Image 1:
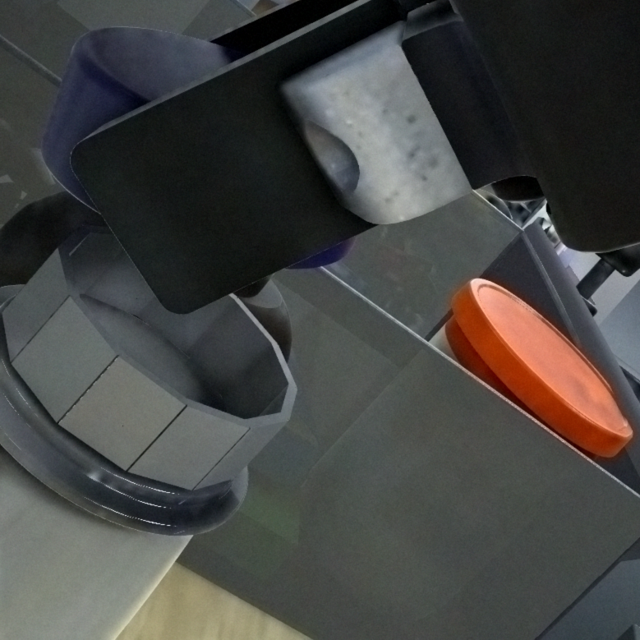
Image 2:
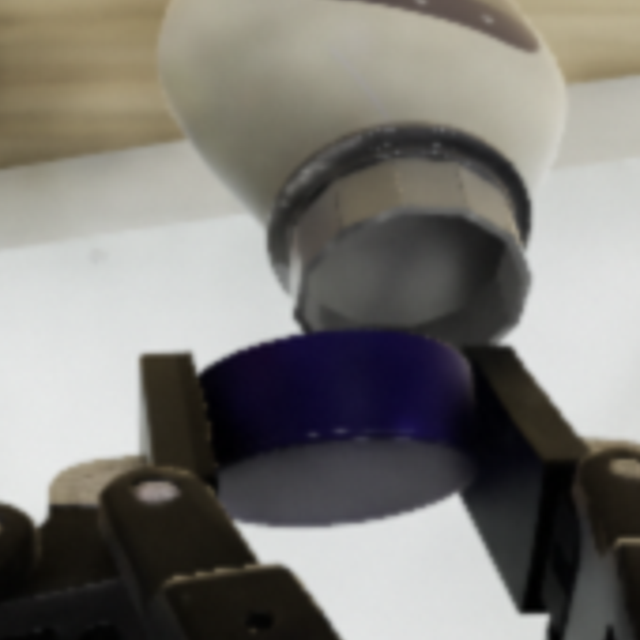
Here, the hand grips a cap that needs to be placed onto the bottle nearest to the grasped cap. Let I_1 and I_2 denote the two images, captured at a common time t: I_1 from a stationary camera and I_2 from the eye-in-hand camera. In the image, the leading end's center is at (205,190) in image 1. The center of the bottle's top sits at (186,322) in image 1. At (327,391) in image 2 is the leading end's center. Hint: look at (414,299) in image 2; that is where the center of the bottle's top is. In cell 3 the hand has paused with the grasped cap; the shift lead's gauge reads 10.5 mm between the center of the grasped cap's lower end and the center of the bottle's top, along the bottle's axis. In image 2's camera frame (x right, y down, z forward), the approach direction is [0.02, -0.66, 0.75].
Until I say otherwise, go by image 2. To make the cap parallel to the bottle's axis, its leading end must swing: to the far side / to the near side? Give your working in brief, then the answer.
Leading end at (327,391)
10 mm back along its center line: (334,458)
If it were straight, that would be at (333,446)
The difference has a component of 15.8 px to the far side
At about 4.69 px/mm, that's 15.8 / 4.69 = 3.4 mm
Its rear end leans asin(3.4 / 10) = 20° that way, so its leading end points to the near side
Final answer: Far side
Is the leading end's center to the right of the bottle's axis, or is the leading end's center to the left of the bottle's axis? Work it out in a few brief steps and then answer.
Leading end at (327,391), bottle at (414,299)
Gap along the axis ≈ 10.5 mm
Pushed straight on, it lands at (321,337)
Its miss has a component of 97.4 px left
Scale that way ≈ 6.95 px/mm
Offset = 97.4 / 6.95 = 14.0 mm
Final answer: Left
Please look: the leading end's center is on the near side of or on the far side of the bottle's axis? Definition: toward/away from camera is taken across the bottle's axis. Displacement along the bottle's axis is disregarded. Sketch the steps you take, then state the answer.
Image 2: leading end at (327,391), bottle at (414,299)
Image 1: leading end at (205,190), bottle at (186,322)
Let g be the gap along the axis, d the offset away from image 2's camera, and s the offset to the right in image 2
s ≈ -14.0 mm
In image 2 it looks 10.0 mm out along the axis: 0.7 g + 0.71 d + 0.04 s = 10.0
In image 1 it looks 14.3 mm out along the axis: 0.91 g - 0.15 d - 0.39 s = 14.3
Solving: g = 10.5 mm, d = 4.6 mm
Final answer: Far side
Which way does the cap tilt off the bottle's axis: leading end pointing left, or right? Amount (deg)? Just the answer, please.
Right, 2°
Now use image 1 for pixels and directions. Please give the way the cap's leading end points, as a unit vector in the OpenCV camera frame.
[-0.40, 0.86, 0.31]
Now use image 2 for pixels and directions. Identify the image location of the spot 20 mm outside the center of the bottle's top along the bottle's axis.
(434,404)
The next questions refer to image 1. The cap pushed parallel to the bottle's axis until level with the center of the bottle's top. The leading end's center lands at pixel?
(155,249)
